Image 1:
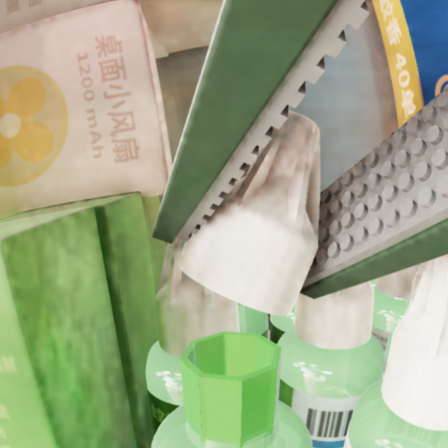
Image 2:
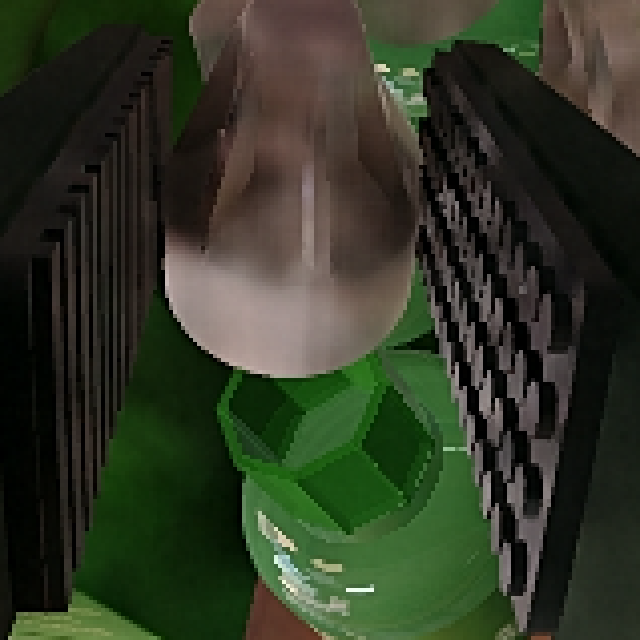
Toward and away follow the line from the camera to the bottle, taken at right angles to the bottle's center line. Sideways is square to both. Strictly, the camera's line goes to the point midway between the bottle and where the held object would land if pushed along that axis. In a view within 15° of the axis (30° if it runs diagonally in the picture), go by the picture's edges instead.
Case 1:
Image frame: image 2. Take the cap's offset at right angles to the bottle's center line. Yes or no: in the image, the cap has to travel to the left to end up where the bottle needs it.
Yes
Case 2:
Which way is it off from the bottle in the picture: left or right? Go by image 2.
Right
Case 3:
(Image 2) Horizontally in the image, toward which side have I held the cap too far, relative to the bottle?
The right.
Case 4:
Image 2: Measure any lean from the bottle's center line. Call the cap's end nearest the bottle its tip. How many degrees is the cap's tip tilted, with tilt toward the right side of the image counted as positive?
-21°
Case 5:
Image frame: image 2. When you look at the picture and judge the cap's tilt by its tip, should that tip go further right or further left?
The tip should go further right.
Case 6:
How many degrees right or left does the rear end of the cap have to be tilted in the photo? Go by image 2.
21° left.
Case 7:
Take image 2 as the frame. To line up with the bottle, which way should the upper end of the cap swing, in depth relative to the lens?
Away from the lens
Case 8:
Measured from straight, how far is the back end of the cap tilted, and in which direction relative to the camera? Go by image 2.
16°, toward the camera
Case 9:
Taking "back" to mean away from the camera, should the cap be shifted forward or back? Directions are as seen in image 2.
forward
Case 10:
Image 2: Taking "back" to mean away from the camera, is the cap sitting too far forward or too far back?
too far back
